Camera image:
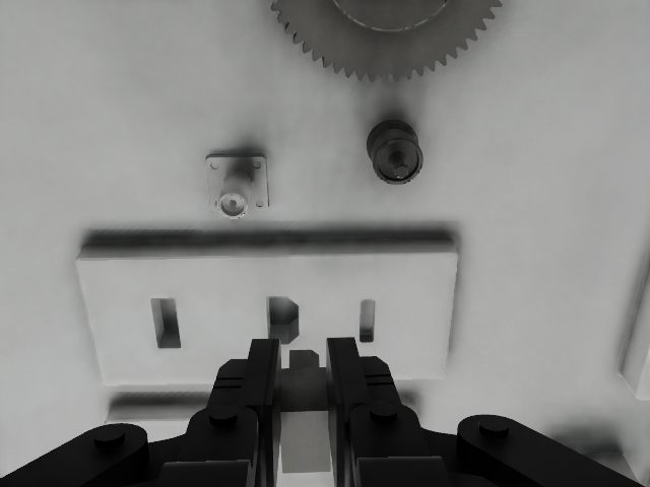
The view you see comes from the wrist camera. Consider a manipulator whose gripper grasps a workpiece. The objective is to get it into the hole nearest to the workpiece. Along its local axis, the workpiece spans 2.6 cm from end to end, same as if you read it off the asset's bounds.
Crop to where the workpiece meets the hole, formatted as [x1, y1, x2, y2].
[170, 227, 430, 487]
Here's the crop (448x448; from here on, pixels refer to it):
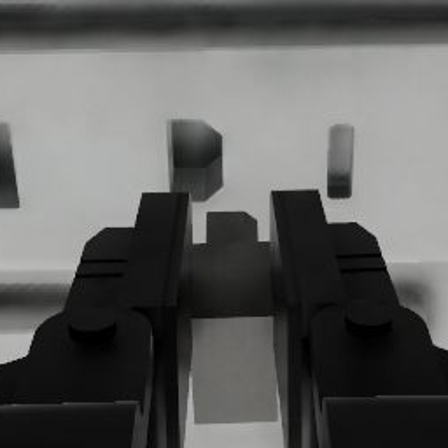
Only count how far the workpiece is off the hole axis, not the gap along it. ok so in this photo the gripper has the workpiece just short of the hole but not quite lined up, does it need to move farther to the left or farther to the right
farther to the left
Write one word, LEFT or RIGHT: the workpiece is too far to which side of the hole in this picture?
RIGHT
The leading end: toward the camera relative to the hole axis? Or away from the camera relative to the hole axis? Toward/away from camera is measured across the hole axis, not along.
Toward
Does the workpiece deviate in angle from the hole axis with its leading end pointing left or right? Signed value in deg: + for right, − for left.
-0.4
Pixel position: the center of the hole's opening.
(195, 161)
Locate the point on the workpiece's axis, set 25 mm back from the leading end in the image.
(234, 367)
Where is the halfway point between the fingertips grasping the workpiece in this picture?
(231, 276)
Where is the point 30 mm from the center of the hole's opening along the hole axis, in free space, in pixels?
(189, 269)
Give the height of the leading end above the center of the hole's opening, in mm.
27.8 mm
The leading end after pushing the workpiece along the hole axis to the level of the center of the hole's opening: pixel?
(233, 153)
